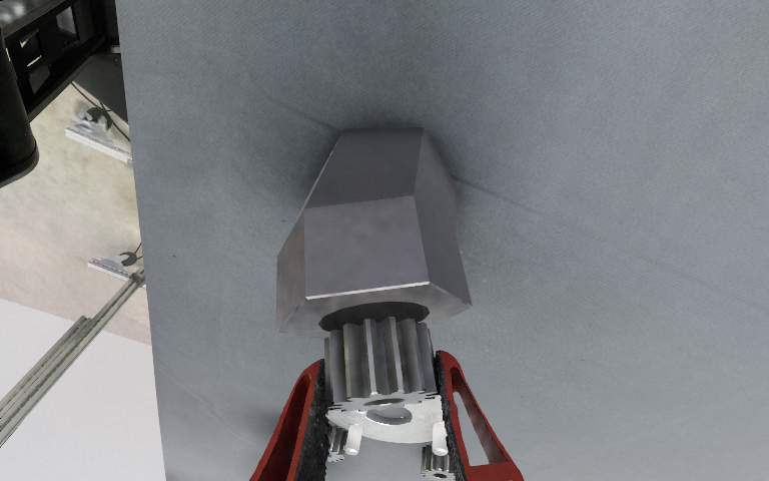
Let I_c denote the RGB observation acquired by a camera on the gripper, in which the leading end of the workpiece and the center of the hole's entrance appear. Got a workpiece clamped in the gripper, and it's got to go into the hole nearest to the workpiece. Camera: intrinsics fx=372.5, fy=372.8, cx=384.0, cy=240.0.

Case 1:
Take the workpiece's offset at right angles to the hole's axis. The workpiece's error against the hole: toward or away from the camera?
Away
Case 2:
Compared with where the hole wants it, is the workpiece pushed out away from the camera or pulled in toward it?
Pushed out
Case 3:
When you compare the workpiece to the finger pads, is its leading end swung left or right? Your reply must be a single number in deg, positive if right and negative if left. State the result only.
-0.2
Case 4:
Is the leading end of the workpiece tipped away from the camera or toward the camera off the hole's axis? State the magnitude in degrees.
Away, 3.8°
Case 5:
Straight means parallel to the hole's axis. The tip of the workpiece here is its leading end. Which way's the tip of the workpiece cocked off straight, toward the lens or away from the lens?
Away
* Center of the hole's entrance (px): [374, 319]
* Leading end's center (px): [377, 335]
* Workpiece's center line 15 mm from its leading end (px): [381, 373]
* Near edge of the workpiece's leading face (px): [375, 317]
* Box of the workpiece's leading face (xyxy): [324, 316, 429, 350]
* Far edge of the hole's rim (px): [376, 333]
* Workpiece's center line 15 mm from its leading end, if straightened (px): [381, 373]
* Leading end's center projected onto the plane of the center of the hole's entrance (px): [376, 324]
